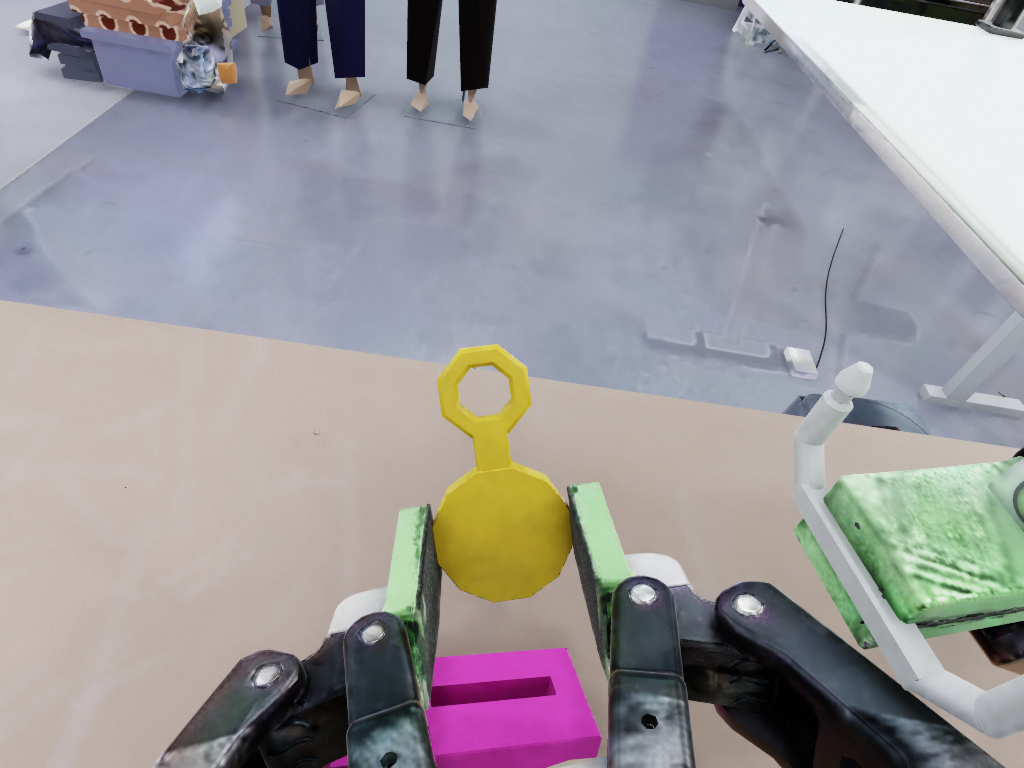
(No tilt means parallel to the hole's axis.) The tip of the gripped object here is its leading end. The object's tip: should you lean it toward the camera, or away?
away

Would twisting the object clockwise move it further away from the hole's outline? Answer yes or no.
Yes

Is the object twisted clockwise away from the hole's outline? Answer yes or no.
Yes

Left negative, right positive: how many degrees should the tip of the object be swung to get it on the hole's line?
-16°

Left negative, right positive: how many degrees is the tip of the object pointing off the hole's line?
16°
